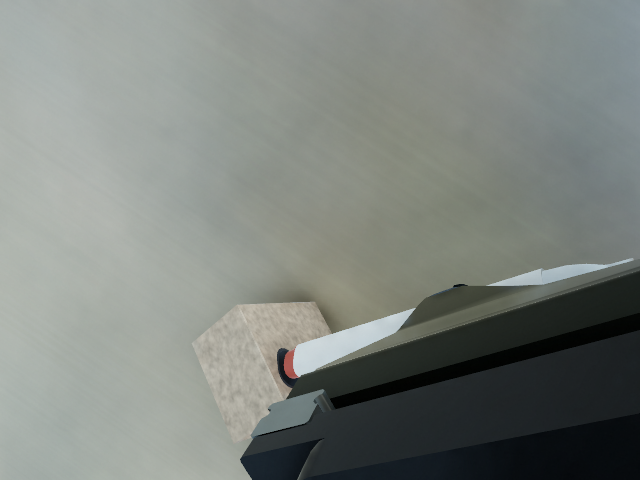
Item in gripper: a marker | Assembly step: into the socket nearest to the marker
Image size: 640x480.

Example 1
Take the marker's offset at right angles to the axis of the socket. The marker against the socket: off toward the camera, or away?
toward the camera
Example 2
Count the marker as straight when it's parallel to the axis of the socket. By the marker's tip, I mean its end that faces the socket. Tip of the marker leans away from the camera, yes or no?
Yes
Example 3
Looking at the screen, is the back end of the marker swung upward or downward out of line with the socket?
downward
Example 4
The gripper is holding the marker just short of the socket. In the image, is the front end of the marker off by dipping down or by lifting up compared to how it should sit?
up
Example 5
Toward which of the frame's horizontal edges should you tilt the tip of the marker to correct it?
Toward the bottom edge
